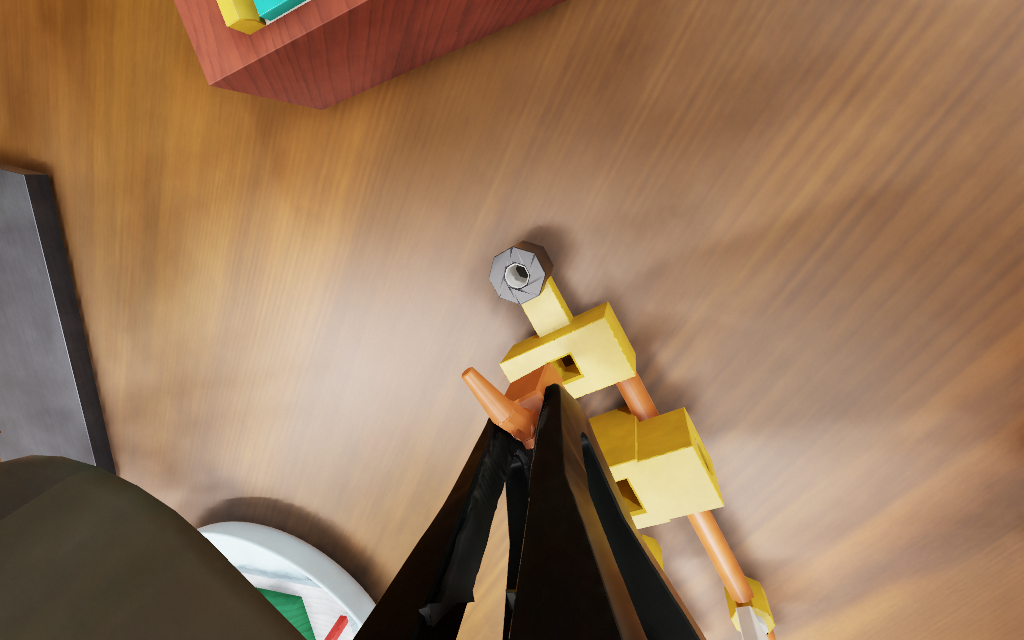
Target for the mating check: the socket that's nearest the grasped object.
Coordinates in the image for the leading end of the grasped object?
[548, 372]

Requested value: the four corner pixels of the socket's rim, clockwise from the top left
[546, 363], [570, 353], [582, 376], [559, 385]

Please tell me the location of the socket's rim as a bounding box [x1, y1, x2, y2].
[546, 353, 582, 385]

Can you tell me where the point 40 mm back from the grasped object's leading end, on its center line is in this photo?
[522, 445]

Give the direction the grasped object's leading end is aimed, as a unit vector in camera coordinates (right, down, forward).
[0.24, -0.35, 0.90]

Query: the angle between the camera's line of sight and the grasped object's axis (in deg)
29°

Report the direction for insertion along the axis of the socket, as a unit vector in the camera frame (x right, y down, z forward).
[0.27, -0.31, 0.91]

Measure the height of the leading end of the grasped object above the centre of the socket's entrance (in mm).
11.4 mm

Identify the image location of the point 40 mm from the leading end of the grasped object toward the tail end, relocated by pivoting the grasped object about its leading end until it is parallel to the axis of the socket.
[518, 439]

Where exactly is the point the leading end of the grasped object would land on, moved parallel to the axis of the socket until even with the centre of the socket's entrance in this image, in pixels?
[554, 358]

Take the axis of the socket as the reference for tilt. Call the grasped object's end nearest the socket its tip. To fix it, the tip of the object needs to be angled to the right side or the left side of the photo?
It needs to be angled to the right side.

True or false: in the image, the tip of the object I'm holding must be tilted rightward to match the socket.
True

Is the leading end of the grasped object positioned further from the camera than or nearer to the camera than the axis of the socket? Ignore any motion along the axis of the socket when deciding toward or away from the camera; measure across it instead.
nearer

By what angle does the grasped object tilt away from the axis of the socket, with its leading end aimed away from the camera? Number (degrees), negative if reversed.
-2

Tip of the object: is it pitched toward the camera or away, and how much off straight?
Toward, 2°

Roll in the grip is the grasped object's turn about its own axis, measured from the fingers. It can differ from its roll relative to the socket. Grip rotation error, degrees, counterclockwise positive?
+7°

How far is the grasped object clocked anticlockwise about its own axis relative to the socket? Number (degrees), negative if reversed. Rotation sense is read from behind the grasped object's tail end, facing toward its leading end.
+5

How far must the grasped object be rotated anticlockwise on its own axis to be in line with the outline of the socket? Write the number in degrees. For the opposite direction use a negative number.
-5

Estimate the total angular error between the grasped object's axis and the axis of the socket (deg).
3°
